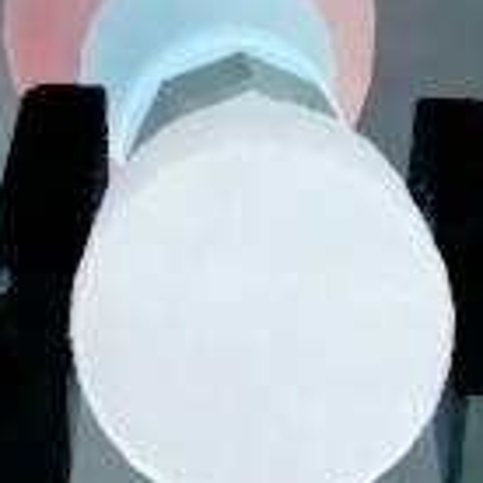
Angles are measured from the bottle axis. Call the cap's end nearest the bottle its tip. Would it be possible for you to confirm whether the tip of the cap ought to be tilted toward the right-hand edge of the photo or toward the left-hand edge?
It ought to be tilted toward the left-hand edge.
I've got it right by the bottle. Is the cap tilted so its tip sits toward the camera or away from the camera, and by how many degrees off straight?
Tip away from the camera, 6°
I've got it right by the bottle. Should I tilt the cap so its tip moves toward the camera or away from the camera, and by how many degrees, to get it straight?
Tip toward the camera, 6°
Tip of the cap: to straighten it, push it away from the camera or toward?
Toward
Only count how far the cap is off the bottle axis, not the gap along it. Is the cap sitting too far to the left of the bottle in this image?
Yes
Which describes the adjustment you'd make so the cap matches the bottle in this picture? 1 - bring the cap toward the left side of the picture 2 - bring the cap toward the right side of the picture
2
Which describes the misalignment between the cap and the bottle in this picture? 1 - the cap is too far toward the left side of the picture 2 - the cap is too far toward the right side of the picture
1
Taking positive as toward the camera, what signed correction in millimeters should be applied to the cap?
-0.9 mm
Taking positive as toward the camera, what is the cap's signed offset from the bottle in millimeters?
+0.9 mm
